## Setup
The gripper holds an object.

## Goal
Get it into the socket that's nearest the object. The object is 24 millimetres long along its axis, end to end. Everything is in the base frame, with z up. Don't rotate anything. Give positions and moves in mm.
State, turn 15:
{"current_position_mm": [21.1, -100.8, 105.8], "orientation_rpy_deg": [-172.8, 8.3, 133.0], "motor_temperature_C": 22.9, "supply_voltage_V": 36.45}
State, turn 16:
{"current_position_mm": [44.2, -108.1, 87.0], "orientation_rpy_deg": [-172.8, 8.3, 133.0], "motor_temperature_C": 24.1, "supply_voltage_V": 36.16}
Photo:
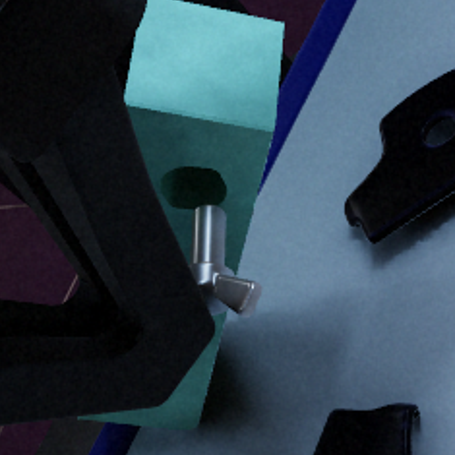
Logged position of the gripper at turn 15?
[21.1, -100.8, 105.8]
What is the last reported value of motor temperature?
24.1 C
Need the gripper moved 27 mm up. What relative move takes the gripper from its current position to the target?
[0.0, 0.0, 27.0]
